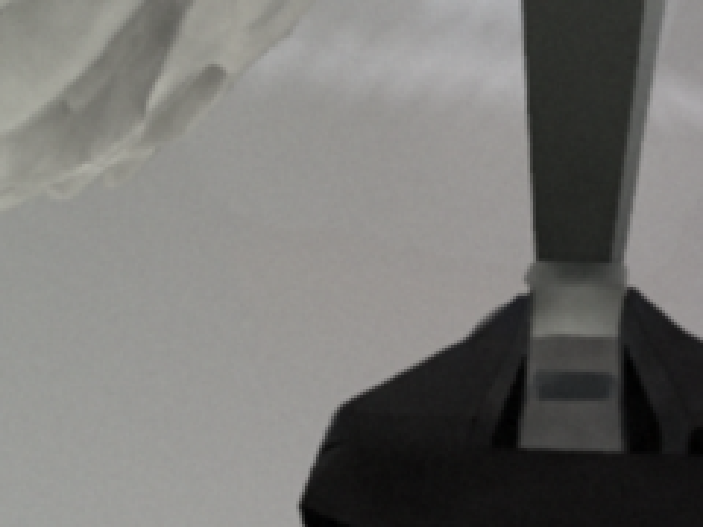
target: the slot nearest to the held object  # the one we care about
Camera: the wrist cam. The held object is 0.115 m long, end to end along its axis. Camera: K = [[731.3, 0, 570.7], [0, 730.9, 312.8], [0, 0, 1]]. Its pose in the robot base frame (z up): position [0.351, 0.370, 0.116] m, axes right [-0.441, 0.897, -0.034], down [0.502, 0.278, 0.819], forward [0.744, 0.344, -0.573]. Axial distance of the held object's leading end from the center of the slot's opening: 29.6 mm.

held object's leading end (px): (575, 328)
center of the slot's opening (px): (574, 386)
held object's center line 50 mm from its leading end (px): (582, 212)
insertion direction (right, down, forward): [-0.03, 0.57, 0.82]
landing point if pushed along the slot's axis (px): (572, 387)
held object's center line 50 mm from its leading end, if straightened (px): (585, 182)
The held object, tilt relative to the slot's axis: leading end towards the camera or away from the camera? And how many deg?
away, 8.4°
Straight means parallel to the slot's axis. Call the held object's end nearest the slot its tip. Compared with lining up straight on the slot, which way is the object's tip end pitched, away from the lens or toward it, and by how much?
Away from the lens, 8.4°
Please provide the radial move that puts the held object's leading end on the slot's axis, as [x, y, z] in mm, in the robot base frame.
[-0.2, 0.5, -0.4]
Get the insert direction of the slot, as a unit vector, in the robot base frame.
[0.91, 0.41, 0.00]
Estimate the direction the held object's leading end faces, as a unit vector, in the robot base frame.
[0.90, 0.41, -0.15]
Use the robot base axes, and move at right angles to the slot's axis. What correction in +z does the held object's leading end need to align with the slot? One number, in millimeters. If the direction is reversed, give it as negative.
-0.4
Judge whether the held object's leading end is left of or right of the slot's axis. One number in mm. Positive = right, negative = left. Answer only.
-0.5
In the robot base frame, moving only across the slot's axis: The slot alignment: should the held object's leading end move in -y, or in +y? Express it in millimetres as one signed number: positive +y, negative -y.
0.5
